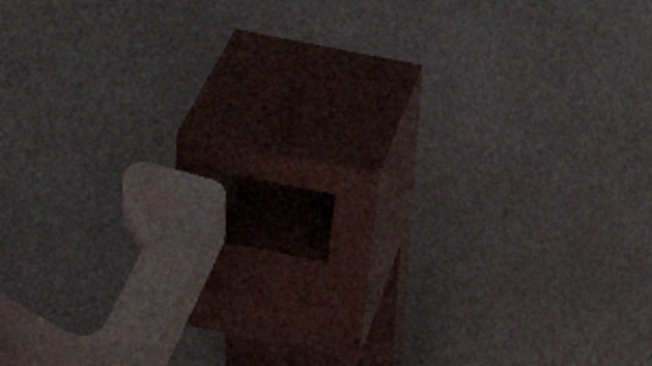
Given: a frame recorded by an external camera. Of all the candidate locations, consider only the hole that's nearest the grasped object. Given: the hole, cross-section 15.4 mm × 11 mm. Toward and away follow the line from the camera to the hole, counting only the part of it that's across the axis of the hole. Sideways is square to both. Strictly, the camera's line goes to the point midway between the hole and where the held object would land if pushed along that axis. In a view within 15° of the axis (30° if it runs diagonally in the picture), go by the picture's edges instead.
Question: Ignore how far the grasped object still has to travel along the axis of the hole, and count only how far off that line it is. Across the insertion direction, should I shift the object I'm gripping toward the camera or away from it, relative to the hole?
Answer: I should shift it away from the camera.
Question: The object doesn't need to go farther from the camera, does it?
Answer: Yes, it does.
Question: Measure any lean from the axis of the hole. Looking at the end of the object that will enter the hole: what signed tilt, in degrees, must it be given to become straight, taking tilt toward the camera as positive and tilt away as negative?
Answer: -16.3°
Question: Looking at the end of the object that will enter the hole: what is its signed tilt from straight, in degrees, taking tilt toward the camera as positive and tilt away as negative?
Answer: 16.3°
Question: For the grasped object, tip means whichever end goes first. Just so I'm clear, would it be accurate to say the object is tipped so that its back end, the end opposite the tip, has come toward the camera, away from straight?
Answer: No
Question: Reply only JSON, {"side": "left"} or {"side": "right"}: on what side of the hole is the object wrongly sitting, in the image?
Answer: {"side": "left"}
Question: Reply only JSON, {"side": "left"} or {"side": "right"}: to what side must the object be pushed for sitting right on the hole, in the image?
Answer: {"side": "right"}
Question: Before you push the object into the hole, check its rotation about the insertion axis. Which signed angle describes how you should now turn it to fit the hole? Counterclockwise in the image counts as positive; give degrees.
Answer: +2.4°
